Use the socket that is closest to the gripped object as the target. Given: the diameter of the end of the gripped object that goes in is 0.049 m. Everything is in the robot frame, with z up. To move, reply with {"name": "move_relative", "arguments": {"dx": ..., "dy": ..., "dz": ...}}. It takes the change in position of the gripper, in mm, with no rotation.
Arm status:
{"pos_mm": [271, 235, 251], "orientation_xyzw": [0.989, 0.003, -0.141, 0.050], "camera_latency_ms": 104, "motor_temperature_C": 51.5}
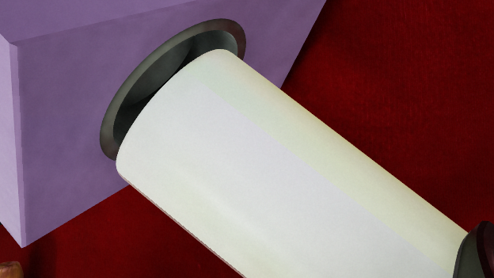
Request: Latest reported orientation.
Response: [0.989, 0.003, -0.141, 0.050]
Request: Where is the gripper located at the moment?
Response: [271, 235, 251]
